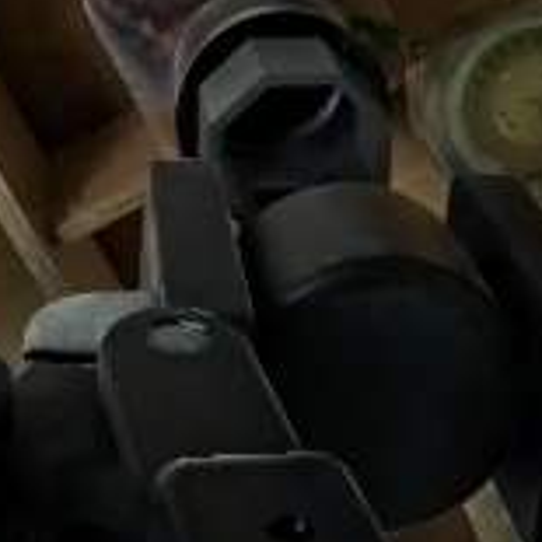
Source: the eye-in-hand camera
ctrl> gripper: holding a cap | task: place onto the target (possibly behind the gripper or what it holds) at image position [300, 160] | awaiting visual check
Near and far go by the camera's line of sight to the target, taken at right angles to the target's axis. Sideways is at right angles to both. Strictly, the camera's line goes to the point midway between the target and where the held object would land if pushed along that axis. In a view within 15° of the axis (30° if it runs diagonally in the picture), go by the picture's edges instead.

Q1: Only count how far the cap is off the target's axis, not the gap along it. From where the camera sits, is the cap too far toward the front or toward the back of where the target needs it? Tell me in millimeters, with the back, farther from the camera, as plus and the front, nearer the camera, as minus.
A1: +7 mm
